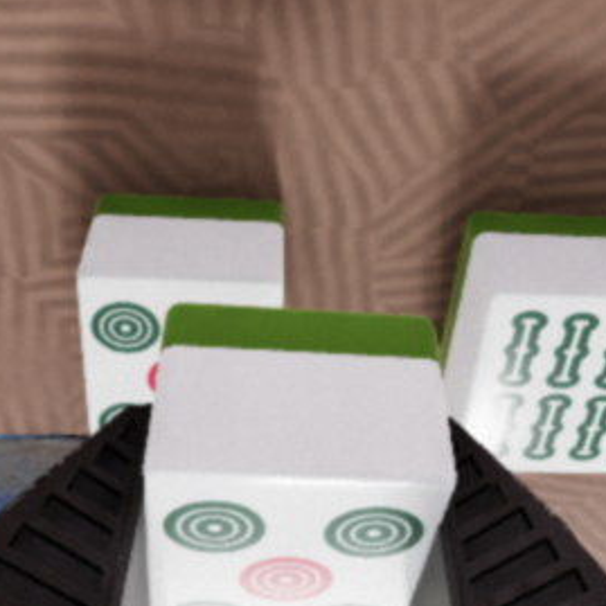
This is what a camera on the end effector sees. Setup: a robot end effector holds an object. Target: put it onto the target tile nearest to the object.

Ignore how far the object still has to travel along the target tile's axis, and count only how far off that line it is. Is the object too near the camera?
Yes
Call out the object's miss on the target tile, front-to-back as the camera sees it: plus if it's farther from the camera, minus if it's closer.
-21.2 mm
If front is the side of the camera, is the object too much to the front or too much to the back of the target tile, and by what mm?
Too much to the front, 21.2 mm.
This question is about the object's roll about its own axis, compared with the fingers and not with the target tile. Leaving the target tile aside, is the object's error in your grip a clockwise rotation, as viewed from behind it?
Yes
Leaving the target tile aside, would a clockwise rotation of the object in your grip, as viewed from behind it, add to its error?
Yes
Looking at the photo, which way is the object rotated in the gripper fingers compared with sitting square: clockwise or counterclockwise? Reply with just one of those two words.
clockwise
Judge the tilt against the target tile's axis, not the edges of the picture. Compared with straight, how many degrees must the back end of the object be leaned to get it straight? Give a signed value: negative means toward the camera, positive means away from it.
-7°
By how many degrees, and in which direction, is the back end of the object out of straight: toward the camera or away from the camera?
7°, away from the camera
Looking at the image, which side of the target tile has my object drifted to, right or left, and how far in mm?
Right, 18.0 mm
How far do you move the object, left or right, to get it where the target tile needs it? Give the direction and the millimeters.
18.0 mm left
